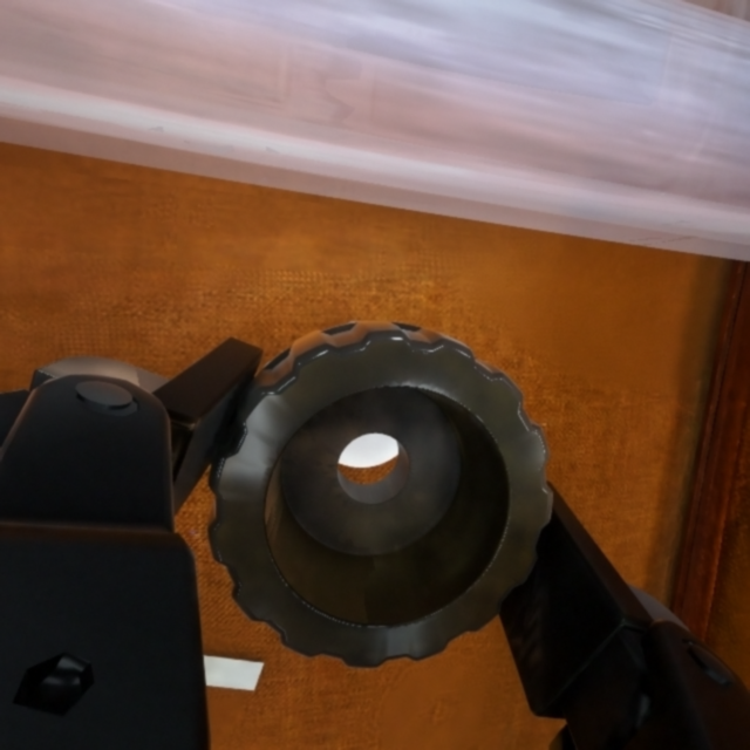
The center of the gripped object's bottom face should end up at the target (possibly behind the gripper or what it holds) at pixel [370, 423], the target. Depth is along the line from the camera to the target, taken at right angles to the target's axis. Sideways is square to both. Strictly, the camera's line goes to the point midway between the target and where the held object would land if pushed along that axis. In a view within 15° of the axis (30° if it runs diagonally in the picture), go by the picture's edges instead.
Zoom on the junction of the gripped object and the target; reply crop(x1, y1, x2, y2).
crop(120, 250, 550, 680)
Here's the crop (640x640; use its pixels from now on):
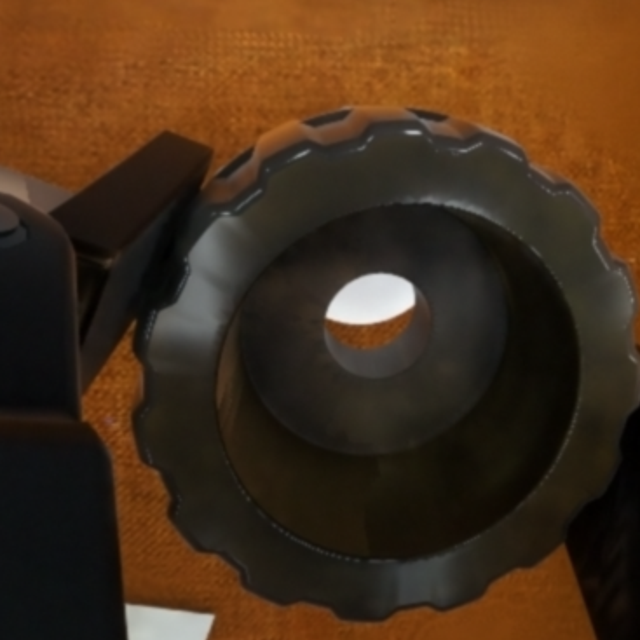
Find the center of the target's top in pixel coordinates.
[373, 259]
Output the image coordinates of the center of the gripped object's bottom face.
[366, 300]
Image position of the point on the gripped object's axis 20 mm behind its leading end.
[388, 348]
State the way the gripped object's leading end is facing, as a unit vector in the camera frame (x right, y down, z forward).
[-0.16, -0.12, 0.98]
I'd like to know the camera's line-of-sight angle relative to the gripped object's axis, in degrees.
19
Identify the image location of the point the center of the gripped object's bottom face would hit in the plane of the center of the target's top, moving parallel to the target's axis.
[352, 268]
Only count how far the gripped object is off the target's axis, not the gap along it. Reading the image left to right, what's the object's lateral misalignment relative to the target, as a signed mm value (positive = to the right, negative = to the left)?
-4.3 mm
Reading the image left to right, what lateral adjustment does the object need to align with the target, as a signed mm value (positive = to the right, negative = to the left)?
+4.3 mm
